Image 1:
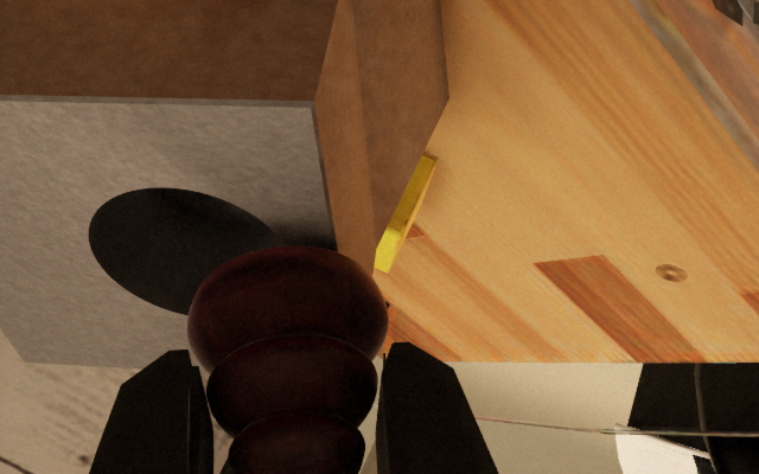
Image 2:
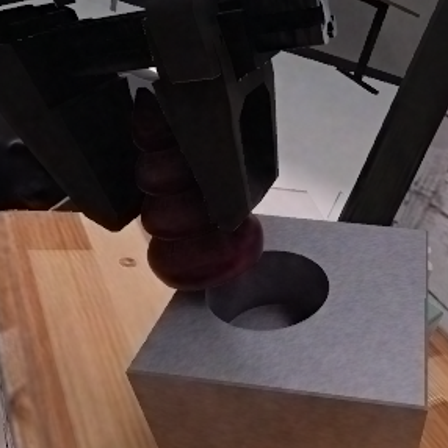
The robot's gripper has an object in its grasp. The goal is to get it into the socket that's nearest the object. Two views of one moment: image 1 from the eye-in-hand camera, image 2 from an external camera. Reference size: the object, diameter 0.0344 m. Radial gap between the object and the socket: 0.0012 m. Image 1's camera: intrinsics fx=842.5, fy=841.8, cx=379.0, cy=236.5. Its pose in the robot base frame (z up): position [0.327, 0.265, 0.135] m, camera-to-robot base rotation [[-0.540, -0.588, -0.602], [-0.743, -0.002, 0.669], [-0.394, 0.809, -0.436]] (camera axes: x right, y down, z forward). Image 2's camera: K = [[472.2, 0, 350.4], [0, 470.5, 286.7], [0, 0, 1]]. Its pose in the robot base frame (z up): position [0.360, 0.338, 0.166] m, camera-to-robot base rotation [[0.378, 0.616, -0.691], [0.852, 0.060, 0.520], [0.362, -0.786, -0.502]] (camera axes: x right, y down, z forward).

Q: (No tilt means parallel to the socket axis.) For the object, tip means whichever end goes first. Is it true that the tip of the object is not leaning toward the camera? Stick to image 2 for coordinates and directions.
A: No
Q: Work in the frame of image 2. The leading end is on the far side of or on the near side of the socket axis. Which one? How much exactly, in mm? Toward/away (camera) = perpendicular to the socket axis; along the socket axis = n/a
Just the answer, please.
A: Far side, 10.2 mm
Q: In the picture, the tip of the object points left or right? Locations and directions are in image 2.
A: right
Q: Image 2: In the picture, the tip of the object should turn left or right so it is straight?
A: left
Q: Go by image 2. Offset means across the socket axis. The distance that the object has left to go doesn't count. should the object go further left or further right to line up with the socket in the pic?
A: further right
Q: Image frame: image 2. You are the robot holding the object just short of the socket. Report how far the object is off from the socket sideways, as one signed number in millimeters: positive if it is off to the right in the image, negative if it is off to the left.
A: -14.6 mm
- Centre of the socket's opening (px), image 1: (191,259)
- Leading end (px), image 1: (286,291)
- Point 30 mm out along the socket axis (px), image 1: (144,407)
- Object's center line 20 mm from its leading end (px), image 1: (293,391)
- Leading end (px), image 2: (215,264)
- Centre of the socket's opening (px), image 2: (268,286)
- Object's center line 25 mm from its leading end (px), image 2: (184,190)
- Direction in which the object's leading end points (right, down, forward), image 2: [0.18, 0.79, 0.58]
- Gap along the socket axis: 3.3 mm
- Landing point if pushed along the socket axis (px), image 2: (216,272)
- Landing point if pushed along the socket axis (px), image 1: (290,277)
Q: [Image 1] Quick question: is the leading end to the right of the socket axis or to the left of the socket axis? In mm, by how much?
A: Right, 17.7 mm
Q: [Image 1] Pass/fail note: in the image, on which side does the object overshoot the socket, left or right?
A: Right
